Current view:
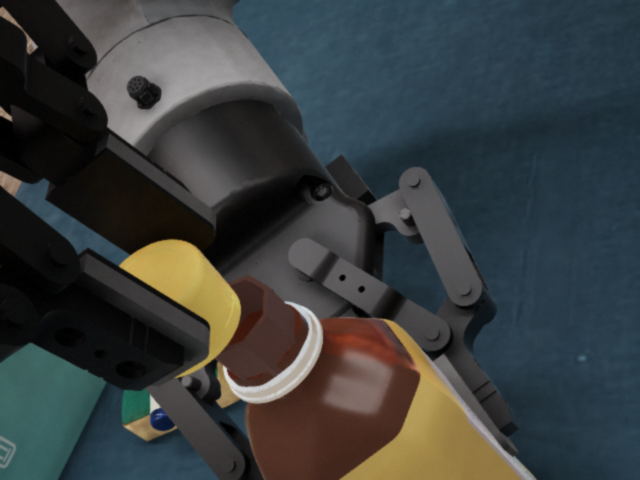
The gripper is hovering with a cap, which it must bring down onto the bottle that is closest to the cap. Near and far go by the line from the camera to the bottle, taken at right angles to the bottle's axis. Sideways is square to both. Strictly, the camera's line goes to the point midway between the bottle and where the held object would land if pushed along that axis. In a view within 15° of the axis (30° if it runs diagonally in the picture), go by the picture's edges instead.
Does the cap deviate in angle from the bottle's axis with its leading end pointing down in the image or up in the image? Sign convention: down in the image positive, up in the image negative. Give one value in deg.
5
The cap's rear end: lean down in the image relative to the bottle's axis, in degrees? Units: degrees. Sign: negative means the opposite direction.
-5
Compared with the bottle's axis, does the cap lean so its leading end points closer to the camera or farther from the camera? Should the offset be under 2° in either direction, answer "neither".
farther
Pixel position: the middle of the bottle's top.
(230, 314)
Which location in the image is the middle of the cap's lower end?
(189, 329)
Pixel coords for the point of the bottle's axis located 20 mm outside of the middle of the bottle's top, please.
(184, 272)
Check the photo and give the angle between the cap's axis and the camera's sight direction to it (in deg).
48°
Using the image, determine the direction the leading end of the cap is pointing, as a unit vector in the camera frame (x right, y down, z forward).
[0.40, 0.61, 0.68]
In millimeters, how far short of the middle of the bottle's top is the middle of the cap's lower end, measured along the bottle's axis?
8.7 mm
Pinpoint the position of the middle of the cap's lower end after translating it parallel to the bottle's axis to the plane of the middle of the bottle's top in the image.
(209, 347)
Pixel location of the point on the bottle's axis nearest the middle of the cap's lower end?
(211, 296)
